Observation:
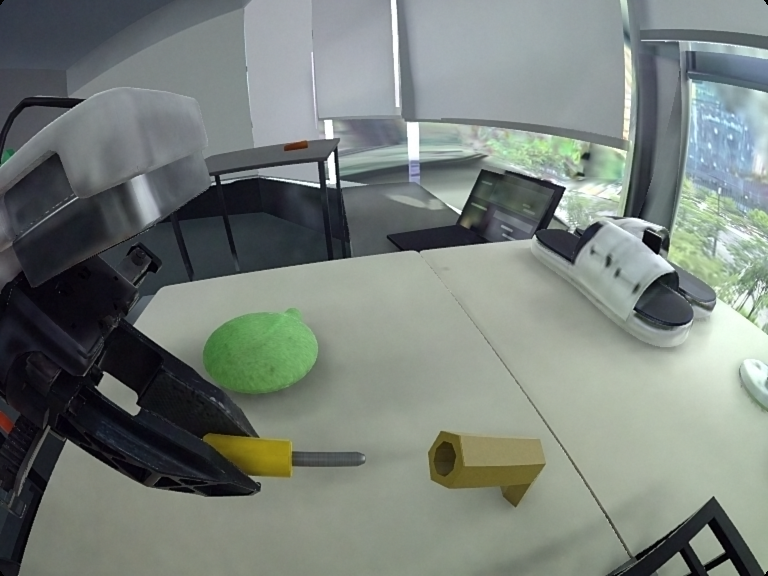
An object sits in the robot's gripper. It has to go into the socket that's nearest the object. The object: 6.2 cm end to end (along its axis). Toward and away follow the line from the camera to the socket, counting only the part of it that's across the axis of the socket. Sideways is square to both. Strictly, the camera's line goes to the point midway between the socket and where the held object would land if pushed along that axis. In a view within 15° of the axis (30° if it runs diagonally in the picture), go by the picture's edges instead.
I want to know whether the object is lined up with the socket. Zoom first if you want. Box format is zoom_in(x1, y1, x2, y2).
zoom_in(190, 250, 490, 550)
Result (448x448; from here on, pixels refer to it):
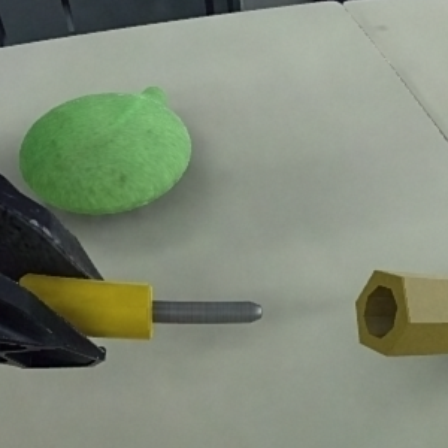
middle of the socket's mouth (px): [379, 311]
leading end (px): [261, 311]
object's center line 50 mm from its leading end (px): [66, 306]
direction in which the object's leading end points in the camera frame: [0.97, 0.07, 0.23]
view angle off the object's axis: 79°
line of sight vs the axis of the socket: 54°
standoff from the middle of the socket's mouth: 34.9 mm
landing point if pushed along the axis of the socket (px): [371, 320]
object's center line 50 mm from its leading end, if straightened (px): [65, 275]
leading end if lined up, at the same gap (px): [268, 302]
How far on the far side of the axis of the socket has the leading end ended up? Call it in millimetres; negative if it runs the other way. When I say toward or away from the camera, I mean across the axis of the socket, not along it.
3.7
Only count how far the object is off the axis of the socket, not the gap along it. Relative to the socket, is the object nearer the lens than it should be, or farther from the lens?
Farther
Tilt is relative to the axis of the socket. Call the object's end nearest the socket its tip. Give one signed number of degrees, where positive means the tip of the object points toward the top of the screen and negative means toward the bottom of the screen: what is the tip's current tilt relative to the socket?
9
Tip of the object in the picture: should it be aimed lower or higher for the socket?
lower
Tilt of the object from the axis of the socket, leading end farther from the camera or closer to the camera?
closer
